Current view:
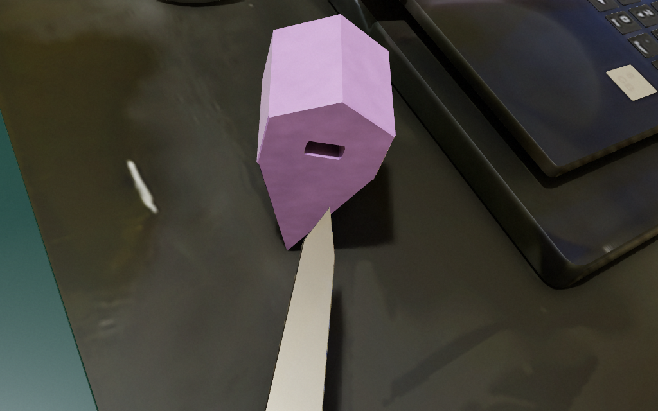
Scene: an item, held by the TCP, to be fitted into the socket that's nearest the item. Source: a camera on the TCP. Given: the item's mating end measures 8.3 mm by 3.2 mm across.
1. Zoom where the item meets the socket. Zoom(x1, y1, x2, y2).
zoom(240, 90, 460, 310)
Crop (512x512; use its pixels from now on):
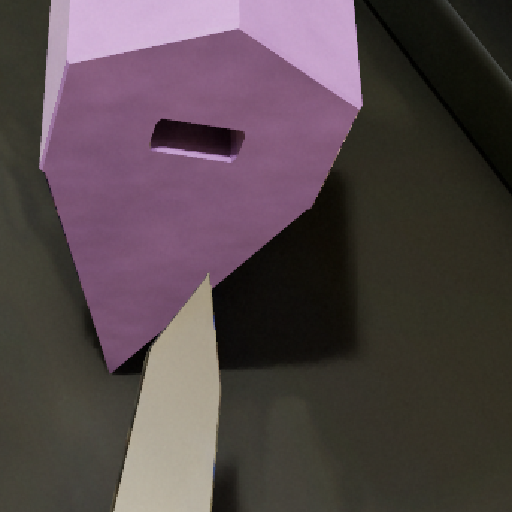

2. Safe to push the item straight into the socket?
Not yet. Swing the item's tail end 12° right, pivoting on its leading end. Shift the item 3.7 mm to the near side. Then guide it straight in.
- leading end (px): (206, 276)
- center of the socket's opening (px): (196, 140)
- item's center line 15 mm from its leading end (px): (181, 378)
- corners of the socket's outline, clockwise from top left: (157, 118), (247, 131), (234, 163), (147, 150)
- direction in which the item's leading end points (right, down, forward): [0.20, -0.80, 0.57]
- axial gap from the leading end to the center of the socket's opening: 18.5 mm
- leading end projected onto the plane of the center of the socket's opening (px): (205, 158)
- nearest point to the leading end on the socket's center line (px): (197, 259)
